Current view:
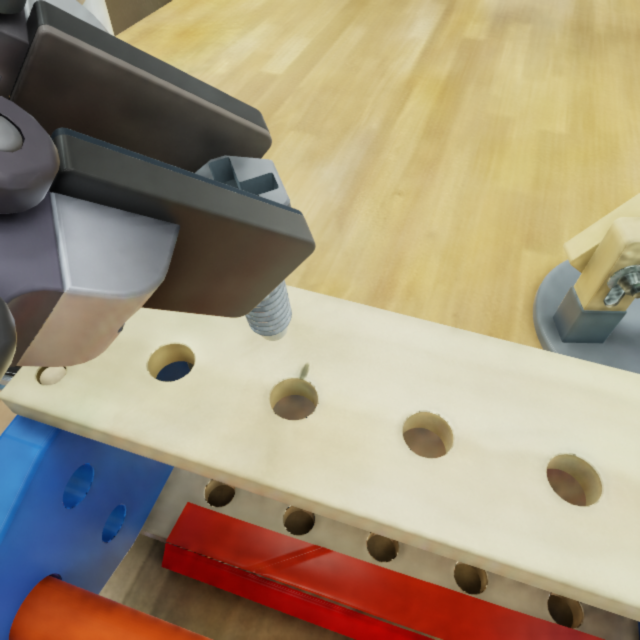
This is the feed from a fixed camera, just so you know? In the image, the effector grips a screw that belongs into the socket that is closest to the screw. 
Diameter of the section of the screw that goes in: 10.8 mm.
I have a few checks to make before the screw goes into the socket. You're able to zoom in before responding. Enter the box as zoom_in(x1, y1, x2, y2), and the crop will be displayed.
zoom_in(180, 240, 380, 440)
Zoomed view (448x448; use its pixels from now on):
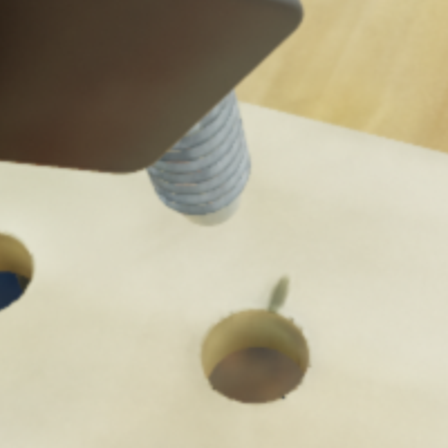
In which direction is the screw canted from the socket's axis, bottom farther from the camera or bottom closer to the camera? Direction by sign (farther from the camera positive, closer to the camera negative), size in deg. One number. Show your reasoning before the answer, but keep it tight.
If it were straight, the screw would be seen about 39° from end-on
It's seen about 27° from end-on
Its top leans 39 - 27 = 12° closer to the camera, so its bottom points farther from the camera
Final answer: 12
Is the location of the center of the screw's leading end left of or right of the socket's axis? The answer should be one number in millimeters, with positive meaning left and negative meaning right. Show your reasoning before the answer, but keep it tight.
Bottom at [210, 199], socket at [255, 354]
Gap along the axis ≈ 28.5 mm
Pushed straight in, it lands at [220, 330]
Its miss has a component of 33.0 px left
Scale that way ≈ 7.5 px/mm
Offset = 33.0 / 7.5 = 4.4 mm
Final answer: 4.4
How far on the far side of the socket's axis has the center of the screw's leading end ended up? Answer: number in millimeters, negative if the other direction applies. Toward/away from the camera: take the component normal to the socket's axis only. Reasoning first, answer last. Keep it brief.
Bottom at [210, 199], socket at [255, 354]
Gap along the axis ≈ 28.5 mm
Pushed straight in, it lands at [220, 330]
Its miss has a component of 25.7 px farther from the camera
Scale that way ≈ 6.46 px/mm
Offset = 25.7 / 6.46 = 4.0 mm
Final answer: 4.0
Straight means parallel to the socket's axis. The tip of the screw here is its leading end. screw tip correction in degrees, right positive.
-6
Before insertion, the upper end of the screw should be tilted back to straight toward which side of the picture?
Right
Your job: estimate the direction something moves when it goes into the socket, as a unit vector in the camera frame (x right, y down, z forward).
[-0.02, 0.64, 0.77]
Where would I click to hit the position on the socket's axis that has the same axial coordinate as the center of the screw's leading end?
[250, 224]
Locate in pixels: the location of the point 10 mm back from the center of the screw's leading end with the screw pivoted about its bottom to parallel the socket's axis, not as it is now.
[205, 141]
